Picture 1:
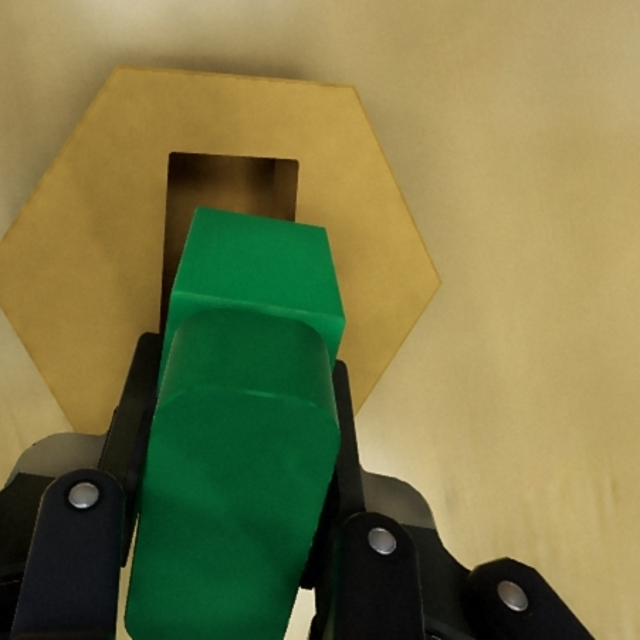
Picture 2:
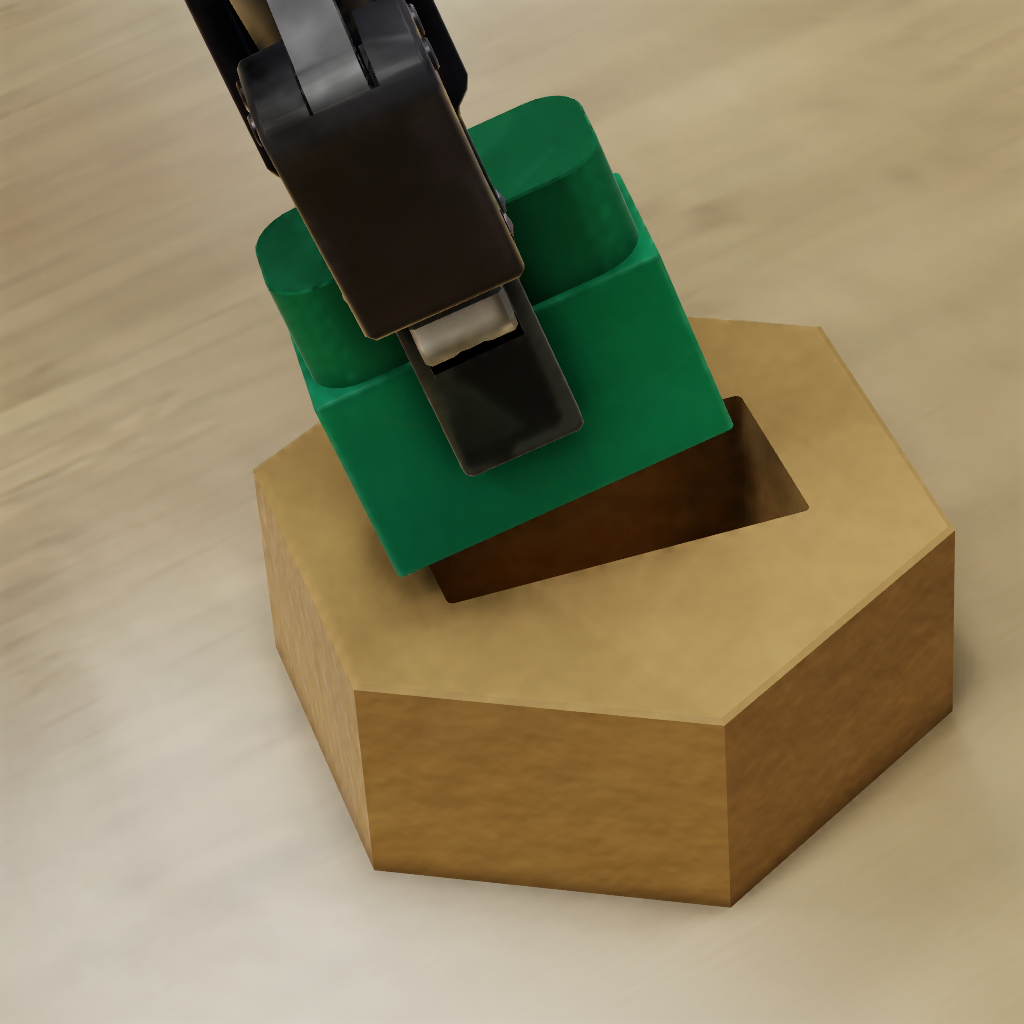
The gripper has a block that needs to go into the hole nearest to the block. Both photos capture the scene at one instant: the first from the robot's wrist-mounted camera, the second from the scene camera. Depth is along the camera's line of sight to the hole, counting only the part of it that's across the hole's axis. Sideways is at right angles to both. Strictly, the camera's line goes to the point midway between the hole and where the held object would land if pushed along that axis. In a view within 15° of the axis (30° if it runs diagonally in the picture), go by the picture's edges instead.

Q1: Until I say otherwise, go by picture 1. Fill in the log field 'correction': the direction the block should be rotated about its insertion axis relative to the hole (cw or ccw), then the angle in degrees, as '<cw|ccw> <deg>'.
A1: ccw 5.1
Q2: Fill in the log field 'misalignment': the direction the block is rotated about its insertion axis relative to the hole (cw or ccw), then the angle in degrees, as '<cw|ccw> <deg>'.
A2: cw 5.1
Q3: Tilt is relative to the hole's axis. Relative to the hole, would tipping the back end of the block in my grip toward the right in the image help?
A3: Yes
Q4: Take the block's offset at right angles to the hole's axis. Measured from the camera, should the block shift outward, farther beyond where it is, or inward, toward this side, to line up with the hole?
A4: Inward
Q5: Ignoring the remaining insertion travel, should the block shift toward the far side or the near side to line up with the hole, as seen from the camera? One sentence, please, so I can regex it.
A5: It should shift toward the near side.
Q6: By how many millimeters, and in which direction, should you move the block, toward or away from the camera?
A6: 9.5 mm toward the camera
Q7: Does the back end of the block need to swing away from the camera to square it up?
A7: No
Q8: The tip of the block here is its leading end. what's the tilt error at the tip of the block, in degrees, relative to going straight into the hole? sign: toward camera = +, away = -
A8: +11.1°
